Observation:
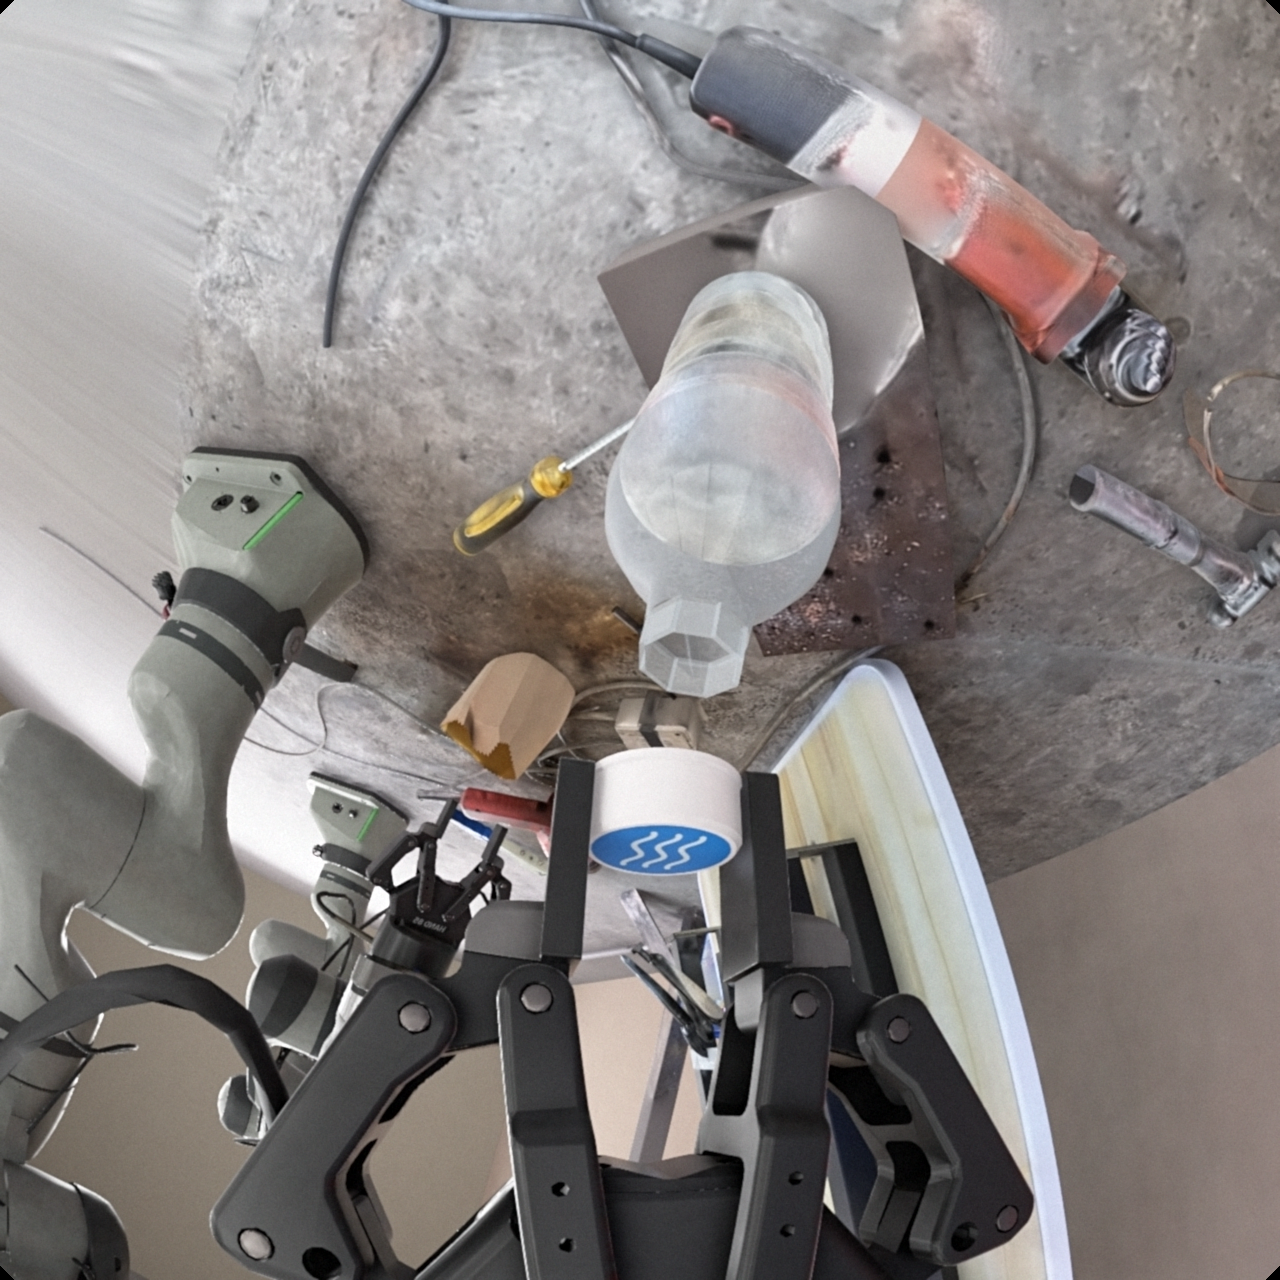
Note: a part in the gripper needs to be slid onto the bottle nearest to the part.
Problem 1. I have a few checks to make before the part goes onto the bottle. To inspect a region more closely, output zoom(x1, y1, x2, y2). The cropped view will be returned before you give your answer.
zoom(520, 560, 950, 990)
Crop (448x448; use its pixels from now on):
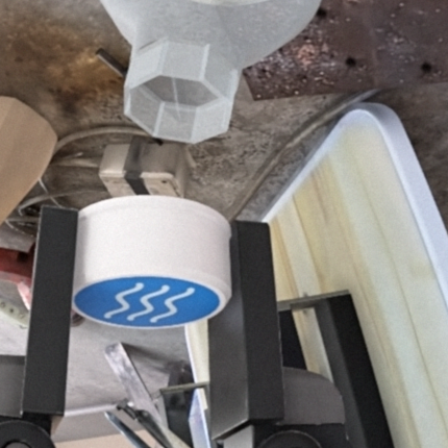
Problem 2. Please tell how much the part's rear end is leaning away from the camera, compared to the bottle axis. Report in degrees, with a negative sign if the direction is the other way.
-1
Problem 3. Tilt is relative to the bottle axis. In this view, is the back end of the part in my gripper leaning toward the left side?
No
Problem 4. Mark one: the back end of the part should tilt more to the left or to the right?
left
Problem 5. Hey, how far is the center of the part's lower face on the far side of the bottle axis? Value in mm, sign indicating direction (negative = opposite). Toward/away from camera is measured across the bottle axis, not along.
-3
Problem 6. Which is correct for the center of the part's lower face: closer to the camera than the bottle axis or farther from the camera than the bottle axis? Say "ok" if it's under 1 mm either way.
Closer
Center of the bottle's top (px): (176, 109)
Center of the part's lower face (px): (148, 236)
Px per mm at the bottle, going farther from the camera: 2.7
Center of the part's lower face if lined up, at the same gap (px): (147, 243)
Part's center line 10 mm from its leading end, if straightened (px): (137, 283)
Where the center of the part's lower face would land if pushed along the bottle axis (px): (177, 100)
